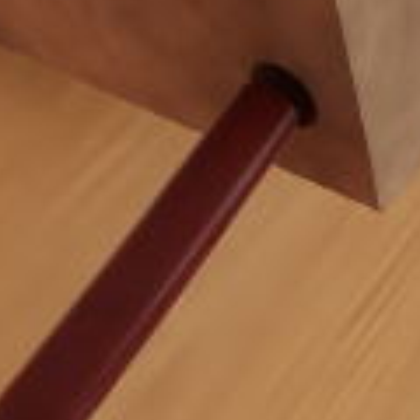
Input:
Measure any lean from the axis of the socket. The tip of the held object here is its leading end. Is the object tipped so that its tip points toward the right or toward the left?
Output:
Its tip points toward the left.
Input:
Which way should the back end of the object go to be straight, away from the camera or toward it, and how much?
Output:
Away from the camera, 7 degrees.
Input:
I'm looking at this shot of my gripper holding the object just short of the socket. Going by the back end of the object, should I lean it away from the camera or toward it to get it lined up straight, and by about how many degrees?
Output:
Away from the camera, 7°
